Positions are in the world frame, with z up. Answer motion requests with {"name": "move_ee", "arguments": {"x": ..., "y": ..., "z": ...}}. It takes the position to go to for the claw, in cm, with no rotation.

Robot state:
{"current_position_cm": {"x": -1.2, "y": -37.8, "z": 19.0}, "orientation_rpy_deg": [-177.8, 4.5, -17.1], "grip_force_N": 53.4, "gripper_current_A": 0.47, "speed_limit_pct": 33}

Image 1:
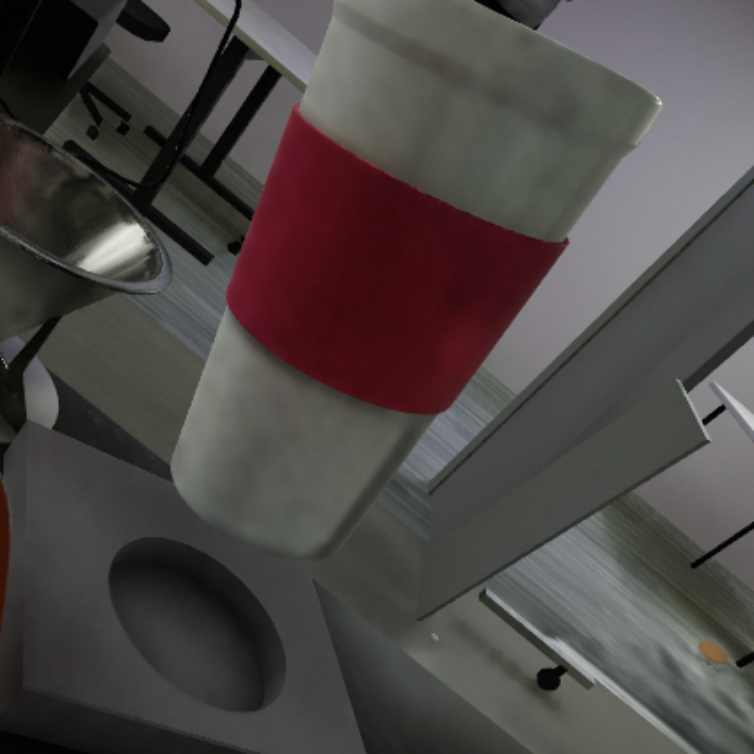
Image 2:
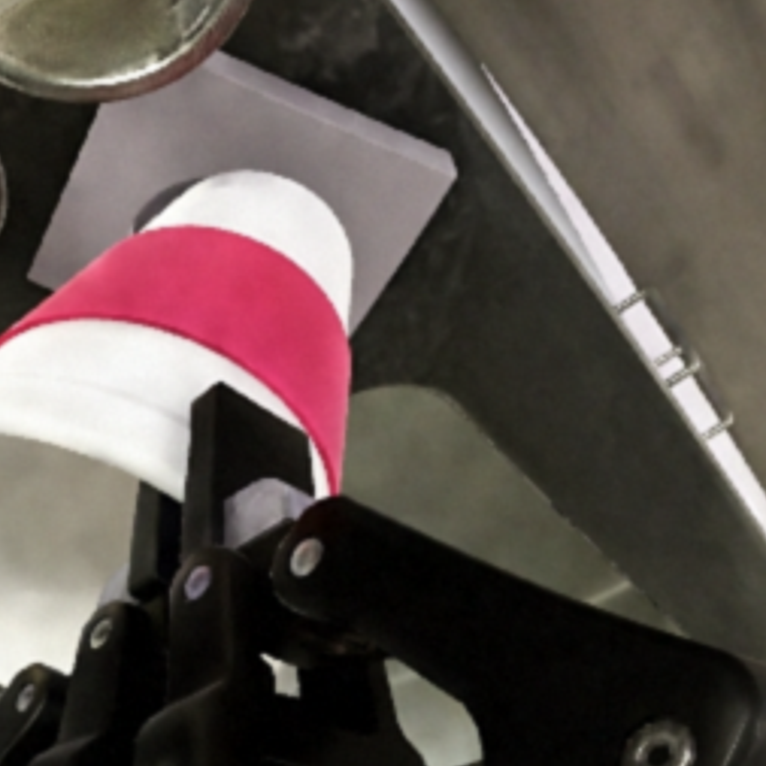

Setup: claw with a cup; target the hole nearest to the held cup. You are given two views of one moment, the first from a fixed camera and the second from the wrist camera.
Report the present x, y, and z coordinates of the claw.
{"x": -1.2, "y": -37.8, "z": 19.0}

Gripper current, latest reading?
0.47 A
